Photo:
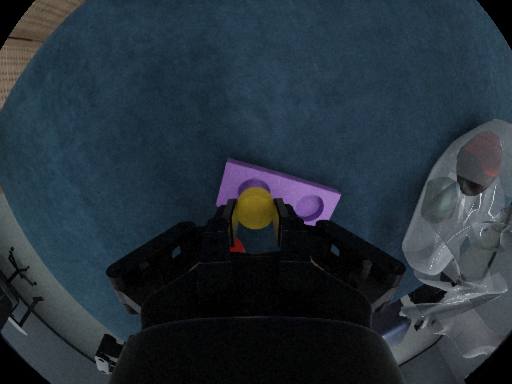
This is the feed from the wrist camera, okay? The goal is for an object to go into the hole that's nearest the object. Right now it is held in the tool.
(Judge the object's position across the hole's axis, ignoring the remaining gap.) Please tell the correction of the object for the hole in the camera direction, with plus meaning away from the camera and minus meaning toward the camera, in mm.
+4.6 mm
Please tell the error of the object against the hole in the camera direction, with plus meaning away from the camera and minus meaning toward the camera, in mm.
-4.6 mm
